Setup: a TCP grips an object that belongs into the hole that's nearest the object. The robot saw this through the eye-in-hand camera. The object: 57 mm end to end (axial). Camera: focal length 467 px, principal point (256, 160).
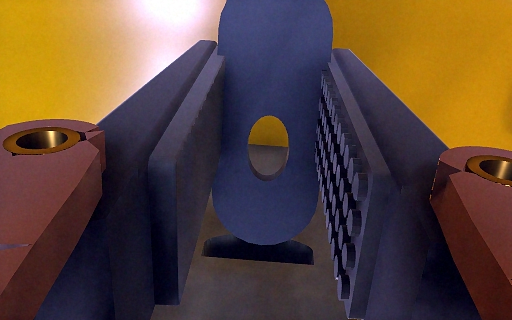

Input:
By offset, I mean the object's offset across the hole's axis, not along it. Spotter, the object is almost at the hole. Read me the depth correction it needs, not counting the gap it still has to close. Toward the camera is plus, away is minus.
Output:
-9.4 mm
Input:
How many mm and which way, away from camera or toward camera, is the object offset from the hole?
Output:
9.4 mm toward the camera.
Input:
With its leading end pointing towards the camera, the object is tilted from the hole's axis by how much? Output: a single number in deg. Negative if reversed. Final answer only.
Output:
17.6
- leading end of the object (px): (261, 240)
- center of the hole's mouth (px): (258, 246)
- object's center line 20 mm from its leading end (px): (267, 153)
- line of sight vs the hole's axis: 51.8 degrees
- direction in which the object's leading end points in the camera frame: [-0.06, 0.98, 0.18]
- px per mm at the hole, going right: 3.9
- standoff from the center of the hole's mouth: 9.1 mm
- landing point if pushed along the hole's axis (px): (259, 271)
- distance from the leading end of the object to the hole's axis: 9.4 mm
